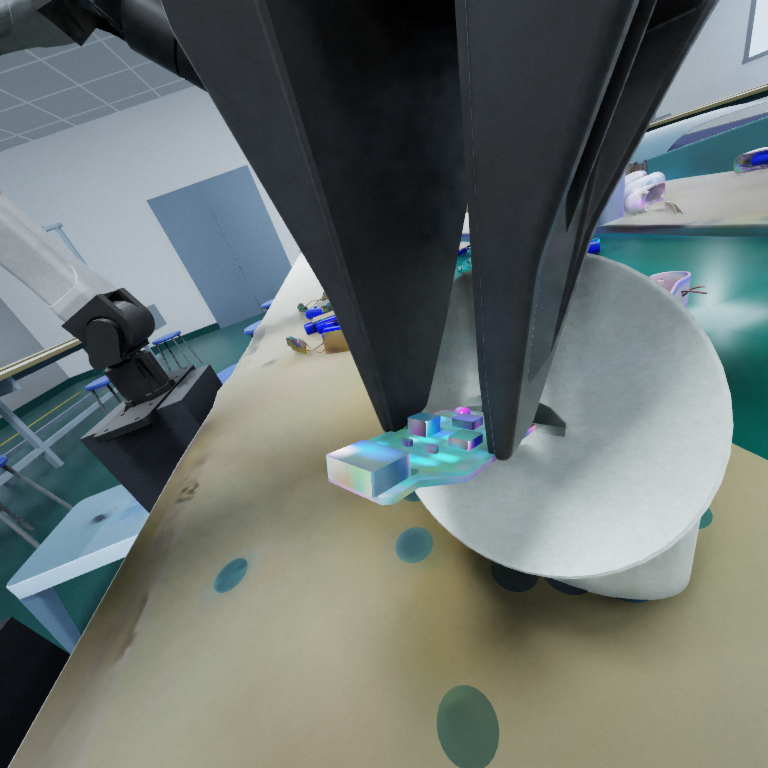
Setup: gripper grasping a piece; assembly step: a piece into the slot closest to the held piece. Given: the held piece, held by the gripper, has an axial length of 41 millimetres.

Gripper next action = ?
Tilt the piece's rear end 9 degrees up in the image and 2 degrees toward the camera, pivoting on its leading end. Then guide it straight in.
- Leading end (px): (490, 413)
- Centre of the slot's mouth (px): (505, 410)
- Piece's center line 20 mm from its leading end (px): (439, 440)
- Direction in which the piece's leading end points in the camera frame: [0.67, -0.16, 0.72]
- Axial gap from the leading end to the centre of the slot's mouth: 7 mm
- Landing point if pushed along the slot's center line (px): (503, 411)
